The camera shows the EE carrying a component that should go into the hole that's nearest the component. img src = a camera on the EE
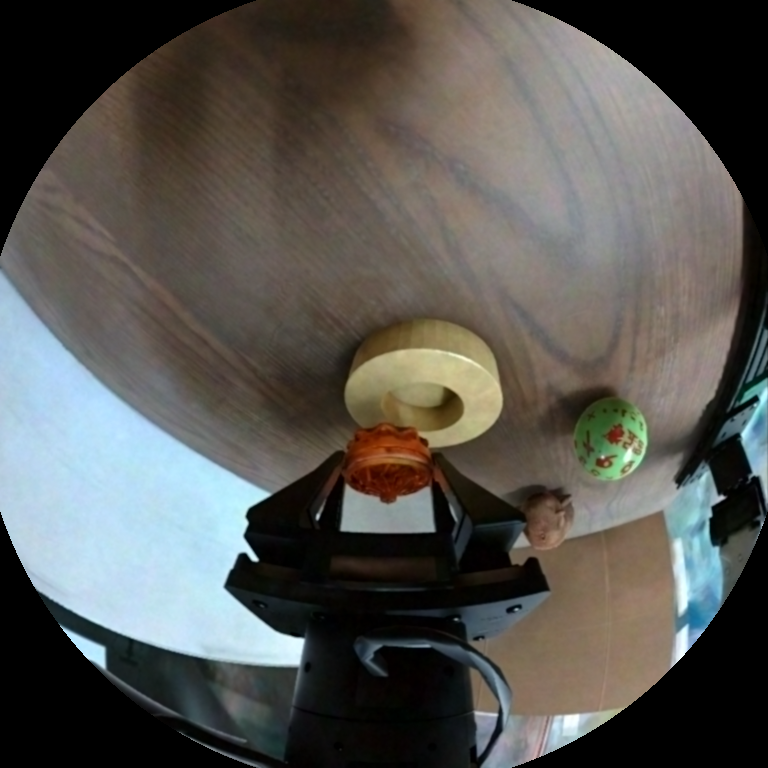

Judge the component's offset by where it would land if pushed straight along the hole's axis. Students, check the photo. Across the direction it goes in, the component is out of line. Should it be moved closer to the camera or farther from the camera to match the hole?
Closer
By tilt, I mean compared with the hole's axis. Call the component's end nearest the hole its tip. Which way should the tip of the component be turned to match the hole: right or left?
Right
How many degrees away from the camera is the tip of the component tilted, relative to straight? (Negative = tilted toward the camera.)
4°
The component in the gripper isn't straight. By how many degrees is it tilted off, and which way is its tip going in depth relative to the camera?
4°, tip away from the camera
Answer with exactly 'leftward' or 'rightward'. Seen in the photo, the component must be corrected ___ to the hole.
rightward
